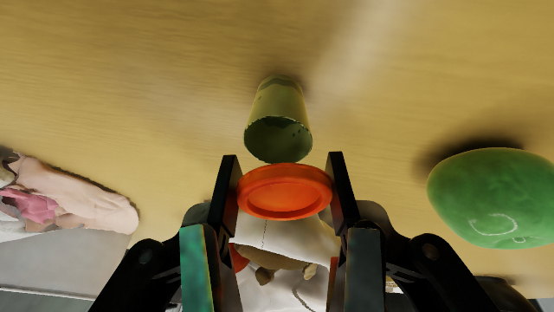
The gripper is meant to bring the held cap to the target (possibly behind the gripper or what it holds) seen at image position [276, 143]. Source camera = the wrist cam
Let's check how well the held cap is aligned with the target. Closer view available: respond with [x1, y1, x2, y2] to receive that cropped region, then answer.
[220, 70, 390, 240]
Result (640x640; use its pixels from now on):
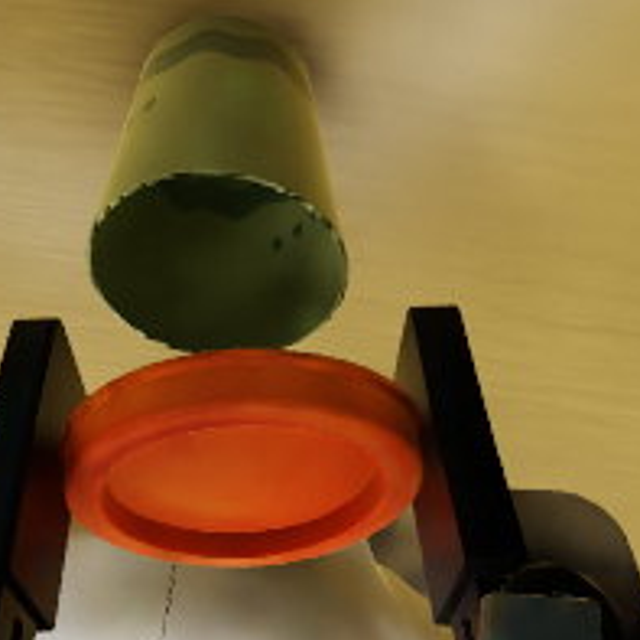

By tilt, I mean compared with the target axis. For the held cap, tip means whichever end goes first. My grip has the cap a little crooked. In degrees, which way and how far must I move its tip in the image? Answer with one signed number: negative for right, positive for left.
-8°

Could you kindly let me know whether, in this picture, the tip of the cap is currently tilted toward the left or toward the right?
The tip is tilted toward the left.

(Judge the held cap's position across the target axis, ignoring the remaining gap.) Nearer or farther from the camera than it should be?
farther

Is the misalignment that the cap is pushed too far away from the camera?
Yes
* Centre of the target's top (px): (214, 277)
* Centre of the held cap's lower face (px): (241, 452)
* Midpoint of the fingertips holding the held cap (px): (235, 337)
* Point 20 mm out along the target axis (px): (198, 374)
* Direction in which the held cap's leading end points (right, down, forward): [-0.02, -0.77, 0.64]
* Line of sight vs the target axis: 48 degrees
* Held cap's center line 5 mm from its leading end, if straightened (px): (237, 483)
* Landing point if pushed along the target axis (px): (258, 293)
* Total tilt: 8 degrees
